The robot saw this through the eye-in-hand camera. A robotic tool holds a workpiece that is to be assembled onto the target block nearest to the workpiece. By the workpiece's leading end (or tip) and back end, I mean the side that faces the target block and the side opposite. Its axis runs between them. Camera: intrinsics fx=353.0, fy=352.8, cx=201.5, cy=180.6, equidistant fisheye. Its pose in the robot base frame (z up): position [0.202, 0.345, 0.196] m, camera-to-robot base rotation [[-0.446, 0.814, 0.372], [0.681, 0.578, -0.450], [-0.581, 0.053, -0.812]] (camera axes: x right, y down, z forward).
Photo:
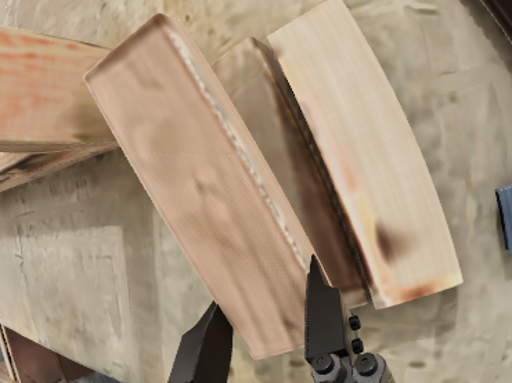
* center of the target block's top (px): (271, 180)
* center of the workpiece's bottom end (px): (227, 191)
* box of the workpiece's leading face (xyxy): [109, 19, 343, 333]
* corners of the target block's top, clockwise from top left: (186, 81), (251, 33), (369, 304), (283, 327)
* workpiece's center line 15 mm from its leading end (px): (217, 201)
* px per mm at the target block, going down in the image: 1.9
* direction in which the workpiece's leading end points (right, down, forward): [0.34, -0.26, 0.90]
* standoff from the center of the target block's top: 34.7 mm
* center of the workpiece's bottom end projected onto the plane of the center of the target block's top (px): (260, 186)

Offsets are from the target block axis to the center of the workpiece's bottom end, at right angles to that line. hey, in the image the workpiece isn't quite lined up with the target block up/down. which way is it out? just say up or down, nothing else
down

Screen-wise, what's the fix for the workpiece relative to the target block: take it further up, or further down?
Take it further up on the screen.

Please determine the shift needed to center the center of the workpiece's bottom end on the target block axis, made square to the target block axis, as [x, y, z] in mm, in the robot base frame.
[-6.4, 3.6, 0.0]

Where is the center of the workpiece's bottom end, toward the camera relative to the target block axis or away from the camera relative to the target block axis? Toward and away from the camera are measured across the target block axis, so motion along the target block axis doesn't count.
away

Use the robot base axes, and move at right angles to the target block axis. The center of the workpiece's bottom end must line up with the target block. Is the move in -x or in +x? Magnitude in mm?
6.4 mm -x

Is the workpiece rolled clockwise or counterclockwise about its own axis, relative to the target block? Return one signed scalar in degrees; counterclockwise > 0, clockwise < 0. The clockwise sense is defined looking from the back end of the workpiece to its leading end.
1

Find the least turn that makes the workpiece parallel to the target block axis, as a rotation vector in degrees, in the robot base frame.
[19, -2, 0]

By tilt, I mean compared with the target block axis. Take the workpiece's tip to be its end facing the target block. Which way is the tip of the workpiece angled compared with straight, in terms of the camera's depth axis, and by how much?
Away from the camera, 13°

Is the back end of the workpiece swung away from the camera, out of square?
No

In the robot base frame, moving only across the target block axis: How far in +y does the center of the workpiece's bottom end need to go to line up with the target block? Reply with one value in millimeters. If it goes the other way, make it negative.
3.6

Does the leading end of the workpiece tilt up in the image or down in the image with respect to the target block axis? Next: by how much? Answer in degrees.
14° up

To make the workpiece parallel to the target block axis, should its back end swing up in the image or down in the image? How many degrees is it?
14° up
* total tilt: 19°
